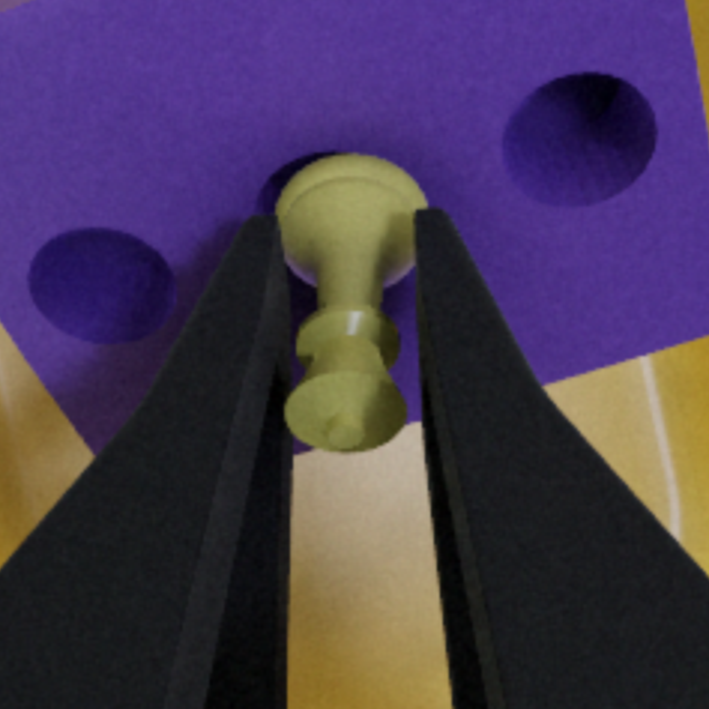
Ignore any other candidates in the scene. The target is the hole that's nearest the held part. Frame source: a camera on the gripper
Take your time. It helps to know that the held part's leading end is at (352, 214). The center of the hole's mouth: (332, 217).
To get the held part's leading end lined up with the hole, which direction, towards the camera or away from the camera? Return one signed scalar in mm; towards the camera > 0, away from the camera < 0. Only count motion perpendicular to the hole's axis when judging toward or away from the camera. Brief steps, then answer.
Leading end at (352, 214), hole at (332, 217)
Gap along the axis ≈ 1.9 mm
Pushed straight in, it lands at (351, 204)
Its miss has a component of 11.4 px towards the camera
Scale that way ≈ 7.01 px/mm
Offset = 11.4 / 7.01 = 1.6 mm
=> -1.6
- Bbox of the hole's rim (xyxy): [253, 151, 411, 279]
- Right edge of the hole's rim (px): (412, 210)
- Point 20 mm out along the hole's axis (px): (342, 333)
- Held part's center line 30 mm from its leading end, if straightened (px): (371, 403)
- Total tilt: 3°
